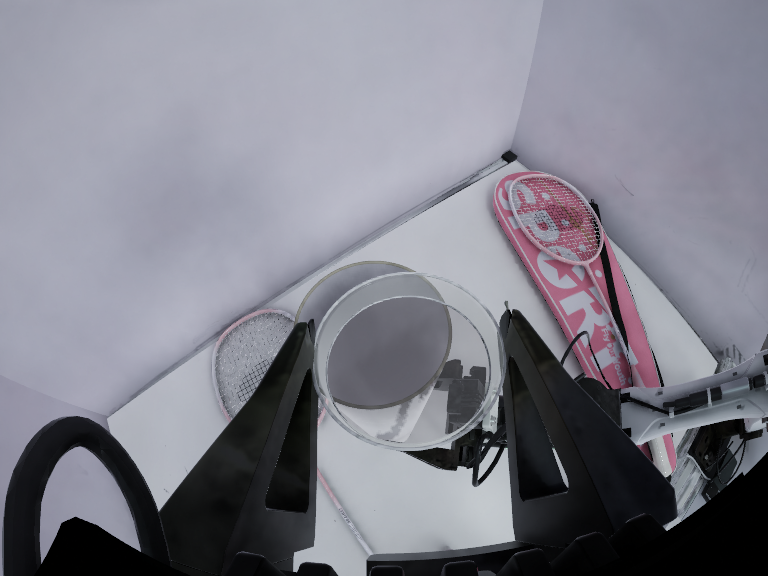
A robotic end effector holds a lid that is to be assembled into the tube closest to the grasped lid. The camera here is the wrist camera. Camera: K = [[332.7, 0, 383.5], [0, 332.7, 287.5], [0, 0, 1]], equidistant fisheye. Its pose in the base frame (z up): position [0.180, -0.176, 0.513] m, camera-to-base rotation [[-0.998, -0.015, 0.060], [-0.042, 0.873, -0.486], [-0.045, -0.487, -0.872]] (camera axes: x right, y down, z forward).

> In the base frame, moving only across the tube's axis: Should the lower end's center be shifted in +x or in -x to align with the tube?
+x

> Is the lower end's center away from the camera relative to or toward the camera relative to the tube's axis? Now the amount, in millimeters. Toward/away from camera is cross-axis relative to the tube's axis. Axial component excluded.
18.2 mm toward

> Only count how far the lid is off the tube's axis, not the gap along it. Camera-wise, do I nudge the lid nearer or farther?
farther

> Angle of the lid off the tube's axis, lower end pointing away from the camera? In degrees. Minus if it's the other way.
-6.4

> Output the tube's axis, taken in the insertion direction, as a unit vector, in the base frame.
[0.00, 0.00, -1.00]

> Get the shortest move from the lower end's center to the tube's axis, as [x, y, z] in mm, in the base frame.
[15.1, -16.4, 0.0]

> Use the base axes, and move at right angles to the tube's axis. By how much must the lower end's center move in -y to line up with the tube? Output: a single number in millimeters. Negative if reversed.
16.4

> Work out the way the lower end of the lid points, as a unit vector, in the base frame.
[-0.02, 0.11, -0.99]
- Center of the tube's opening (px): (370, 328)
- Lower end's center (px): (408, 365)
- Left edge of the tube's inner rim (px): (295, 334)
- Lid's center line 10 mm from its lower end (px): (408, 354)
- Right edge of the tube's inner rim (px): (448, 320)
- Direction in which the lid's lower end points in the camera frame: [0.06, 0.58, 0.81]
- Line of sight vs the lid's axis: 22.1°
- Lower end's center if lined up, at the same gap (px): (369, 323)
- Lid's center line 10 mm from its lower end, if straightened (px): (409, 357)
